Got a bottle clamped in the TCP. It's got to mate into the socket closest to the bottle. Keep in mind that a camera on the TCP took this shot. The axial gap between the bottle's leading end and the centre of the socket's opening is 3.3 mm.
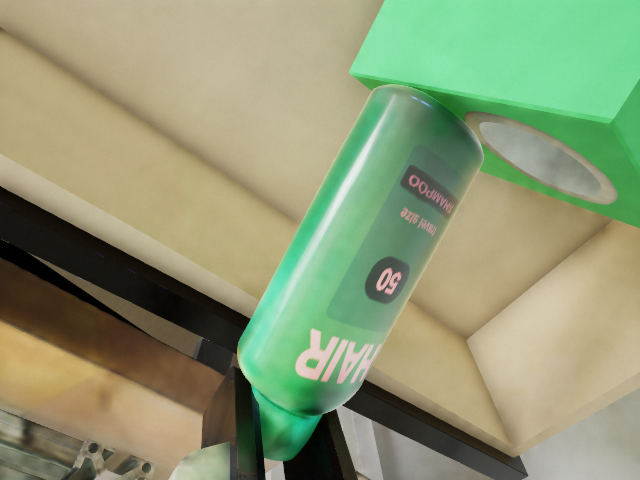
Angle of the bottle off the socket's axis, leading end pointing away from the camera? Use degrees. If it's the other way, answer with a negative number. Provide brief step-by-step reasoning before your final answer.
Leading end at (434, 119)
50 mm back along its center line: (346, 282)
If it were straight, that would be at (345, 278)
The difference has a component of 4.0 px towards the camera
At about 0.93 px/mm, that's 4.0 / 0.93 = 4.3 mm
Its back end leans asin(4.3 / 50) = 5° that way, so its leading end points away from the camera
Answer: 5

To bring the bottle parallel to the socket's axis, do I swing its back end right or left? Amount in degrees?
left, 2°

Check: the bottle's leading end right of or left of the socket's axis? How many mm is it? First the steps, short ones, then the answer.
Leading end at (434, 119), socket at (540, 162)
Gap along the axis ≈ 3.3 mm
Pushed straight in, it lands at (441, 108)
Its miss has a component of 112.9 px left
Scale that way ≈ 3.87 px/mm
Offset = 112.9 / 3.87 = 29.2 mm
Answer: left, 29.2 mm
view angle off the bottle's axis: 73°
